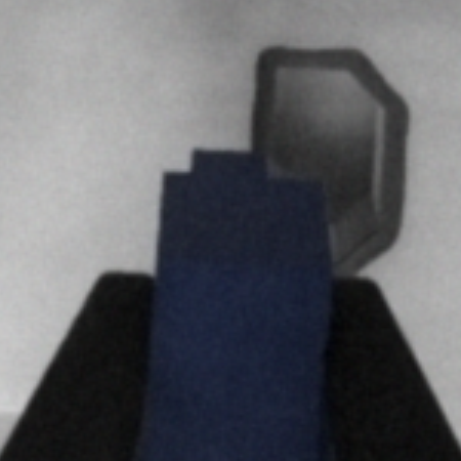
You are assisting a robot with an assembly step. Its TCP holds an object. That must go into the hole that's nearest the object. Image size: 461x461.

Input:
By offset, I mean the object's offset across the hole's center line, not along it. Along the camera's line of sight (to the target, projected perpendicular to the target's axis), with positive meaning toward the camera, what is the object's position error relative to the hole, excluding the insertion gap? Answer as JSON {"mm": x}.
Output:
{"mm": -1.8}

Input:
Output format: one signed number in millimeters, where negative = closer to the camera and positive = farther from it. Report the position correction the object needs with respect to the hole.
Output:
-1.8

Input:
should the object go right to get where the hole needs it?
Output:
yes

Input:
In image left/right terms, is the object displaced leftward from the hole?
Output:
Yes

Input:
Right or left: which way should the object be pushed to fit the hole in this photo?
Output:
It should be pushed to the right.

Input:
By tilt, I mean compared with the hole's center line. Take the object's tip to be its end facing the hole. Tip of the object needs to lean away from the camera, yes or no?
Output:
Yes
